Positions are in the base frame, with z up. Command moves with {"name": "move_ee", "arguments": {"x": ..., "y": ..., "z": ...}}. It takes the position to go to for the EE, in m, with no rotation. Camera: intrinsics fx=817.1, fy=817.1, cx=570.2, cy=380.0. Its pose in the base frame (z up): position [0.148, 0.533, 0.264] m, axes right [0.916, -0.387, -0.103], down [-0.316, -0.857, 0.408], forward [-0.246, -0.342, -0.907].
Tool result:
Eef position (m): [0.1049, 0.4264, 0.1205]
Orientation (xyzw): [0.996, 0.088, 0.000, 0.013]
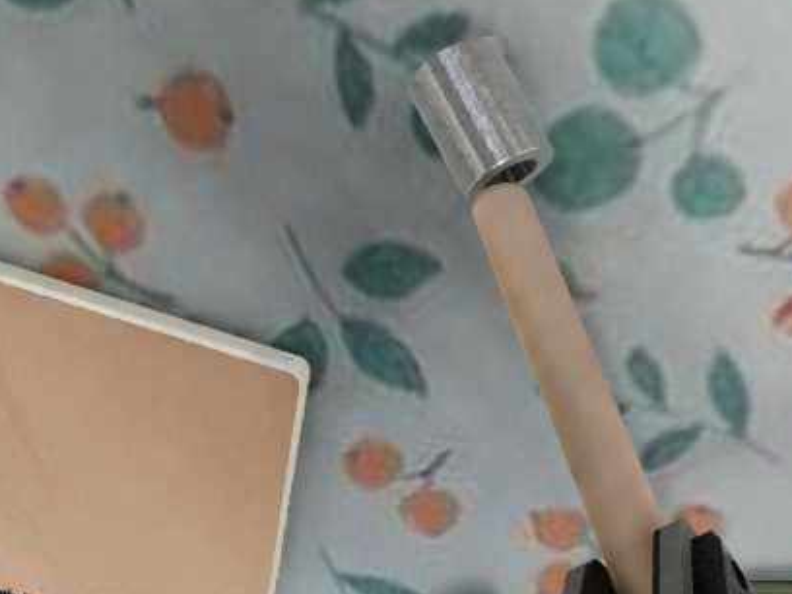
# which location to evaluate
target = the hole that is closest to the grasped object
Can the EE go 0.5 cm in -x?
{"name": "move_ee", "arguments": {"x": 0.0999, "y": 0.4264, "z": 0.1205}}
